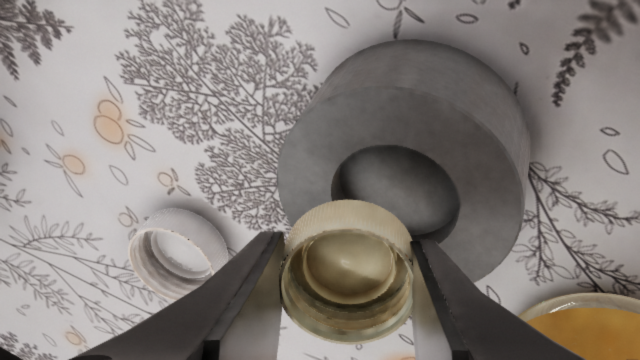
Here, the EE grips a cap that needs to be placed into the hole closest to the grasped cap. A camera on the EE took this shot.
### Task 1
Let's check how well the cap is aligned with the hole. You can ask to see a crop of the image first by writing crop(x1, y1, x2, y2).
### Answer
crop(170, 0, 500, 330)
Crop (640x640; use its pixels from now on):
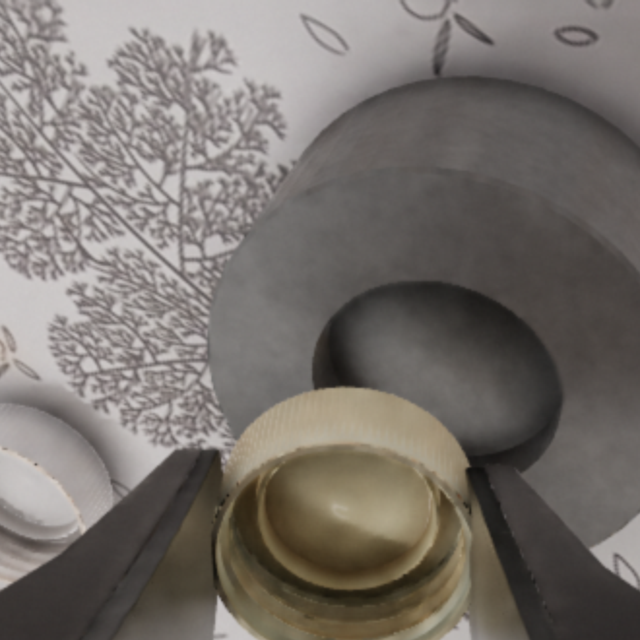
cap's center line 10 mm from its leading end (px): (345, 544)
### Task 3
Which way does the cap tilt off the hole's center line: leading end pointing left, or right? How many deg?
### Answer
10.9° left
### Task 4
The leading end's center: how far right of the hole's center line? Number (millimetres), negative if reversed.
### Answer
-5.0
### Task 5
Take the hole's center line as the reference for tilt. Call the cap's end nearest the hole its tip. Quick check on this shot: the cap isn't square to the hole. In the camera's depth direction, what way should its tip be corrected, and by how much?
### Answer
Toward the camera, 10.6°
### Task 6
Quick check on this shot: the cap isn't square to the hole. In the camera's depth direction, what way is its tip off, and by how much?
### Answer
Away from the camera, 10.6°
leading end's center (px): (348, 496)
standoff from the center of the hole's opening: 19.4 mm
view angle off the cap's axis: 33.0°
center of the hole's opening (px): (433, 391)
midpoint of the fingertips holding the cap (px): (345, 444)
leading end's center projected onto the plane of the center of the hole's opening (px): (386, 404)
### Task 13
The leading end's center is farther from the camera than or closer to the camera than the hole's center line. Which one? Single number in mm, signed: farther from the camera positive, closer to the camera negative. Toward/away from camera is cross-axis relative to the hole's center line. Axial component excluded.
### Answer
4.9
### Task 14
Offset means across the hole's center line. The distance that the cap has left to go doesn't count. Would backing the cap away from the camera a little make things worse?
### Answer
Yes
